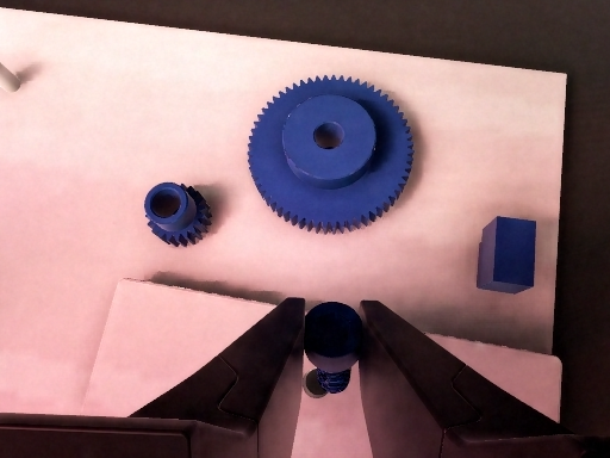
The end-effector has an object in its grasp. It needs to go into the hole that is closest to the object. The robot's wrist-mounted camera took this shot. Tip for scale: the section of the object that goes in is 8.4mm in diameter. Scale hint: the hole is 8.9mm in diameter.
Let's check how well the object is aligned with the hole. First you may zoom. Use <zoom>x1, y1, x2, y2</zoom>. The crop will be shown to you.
<zoom>250, 290, 410, 450</zoom>
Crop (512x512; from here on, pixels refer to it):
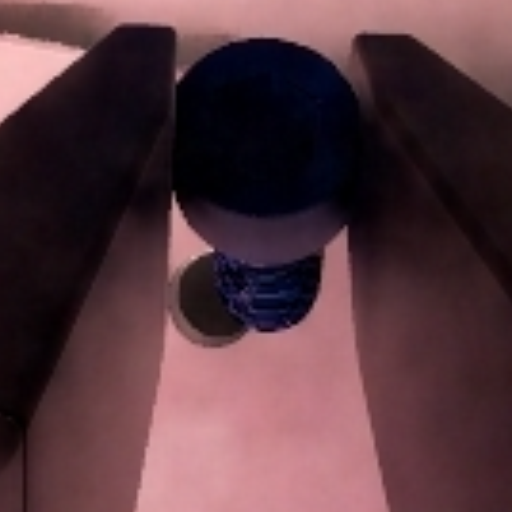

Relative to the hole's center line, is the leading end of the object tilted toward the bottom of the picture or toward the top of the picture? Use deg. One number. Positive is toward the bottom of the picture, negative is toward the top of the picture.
22

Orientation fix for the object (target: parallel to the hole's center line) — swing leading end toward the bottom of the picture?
no

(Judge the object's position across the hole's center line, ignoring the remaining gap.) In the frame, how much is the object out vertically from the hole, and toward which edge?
2.7 mm, toward the top edge

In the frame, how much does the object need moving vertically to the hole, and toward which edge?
2.7 mm, toward the bottom edge

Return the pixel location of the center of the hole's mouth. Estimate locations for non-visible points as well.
[213, 299]

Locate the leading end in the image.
[267, 280]

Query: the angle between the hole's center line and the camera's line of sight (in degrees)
3°

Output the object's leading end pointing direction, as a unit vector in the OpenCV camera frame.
[0.05, 0.61, 0.79]

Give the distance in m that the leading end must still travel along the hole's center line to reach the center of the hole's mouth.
Hard to tell when looking along the axis: probably 0.0260 to 0.0440 m. A side view would settle it.

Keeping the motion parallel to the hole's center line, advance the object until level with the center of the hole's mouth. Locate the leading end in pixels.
[271, 271]

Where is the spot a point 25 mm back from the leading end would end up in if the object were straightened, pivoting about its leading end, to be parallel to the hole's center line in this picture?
[263, 292]

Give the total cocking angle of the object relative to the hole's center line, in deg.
22°
